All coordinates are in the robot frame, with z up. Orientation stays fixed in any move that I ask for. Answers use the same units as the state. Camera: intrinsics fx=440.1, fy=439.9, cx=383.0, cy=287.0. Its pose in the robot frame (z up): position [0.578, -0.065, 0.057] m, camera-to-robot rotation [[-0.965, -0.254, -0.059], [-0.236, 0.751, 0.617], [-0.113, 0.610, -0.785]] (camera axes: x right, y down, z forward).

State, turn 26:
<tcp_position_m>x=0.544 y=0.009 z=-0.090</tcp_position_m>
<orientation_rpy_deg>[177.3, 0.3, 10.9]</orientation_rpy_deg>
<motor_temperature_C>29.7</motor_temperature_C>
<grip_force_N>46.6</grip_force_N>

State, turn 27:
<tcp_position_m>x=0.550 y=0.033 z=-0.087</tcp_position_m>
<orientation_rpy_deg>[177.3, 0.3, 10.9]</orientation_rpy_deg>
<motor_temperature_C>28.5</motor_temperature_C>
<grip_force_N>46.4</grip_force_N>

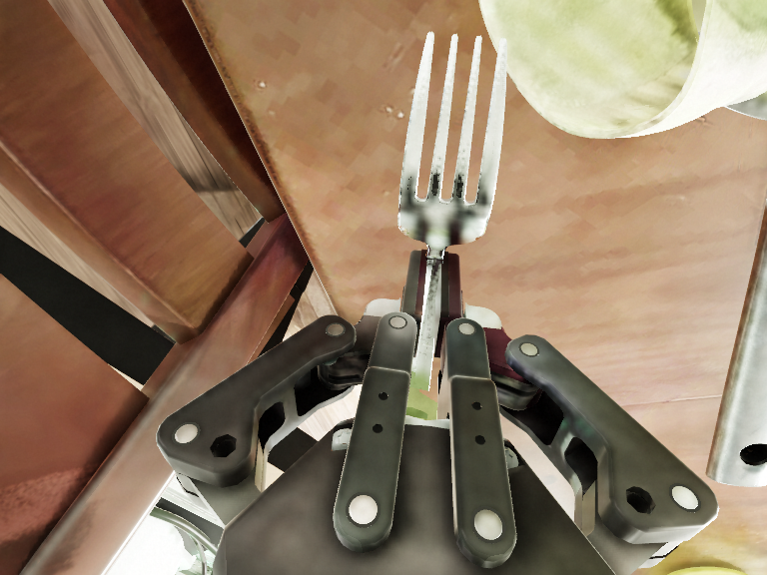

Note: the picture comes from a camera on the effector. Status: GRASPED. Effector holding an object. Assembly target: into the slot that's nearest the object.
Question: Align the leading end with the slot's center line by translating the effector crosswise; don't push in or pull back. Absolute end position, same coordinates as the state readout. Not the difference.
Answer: x=0.550 y=0.033 z=-0.087

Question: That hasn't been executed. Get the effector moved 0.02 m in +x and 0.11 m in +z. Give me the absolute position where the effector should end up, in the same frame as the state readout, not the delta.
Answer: x=0.570 y=0.033 z=0.023

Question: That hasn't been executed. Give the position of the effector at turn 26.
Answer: x=0.544 y=0.009 z=-0.090
